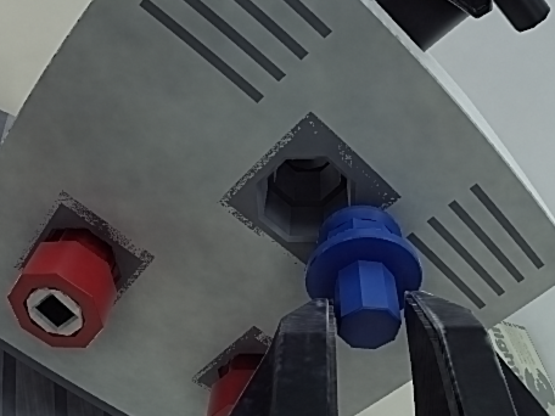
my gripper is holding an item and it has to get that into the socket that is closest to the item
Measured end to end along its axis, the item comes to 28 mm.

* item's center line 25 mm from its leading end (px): (368, 317)
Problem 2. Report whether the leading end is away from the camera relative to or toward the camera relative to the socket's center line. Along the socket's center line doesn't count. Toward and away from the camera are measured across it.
away
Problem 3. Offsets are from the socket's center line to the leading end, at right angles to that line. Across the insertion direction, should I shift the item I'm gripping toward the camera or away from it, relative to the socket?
I should shift it toward the camera.
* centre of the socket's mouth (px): (305, 199)
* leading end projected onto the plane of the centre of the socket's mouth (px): (358, 229)
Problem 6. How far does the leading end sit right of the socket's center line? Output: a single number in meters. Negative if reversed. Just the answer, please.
0.0109
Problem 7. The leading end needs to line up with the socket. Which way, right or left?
left
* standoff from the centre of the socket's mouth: 0.0020 m
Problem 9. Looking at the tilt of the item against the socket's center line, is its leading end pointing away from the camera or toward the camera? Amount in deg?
toward, 5.0 degrees
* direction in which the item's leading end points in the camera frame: [-0.05, -0.72, 0.69]
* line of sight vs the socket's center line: 28.8 degrees
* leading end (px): (359, 234)
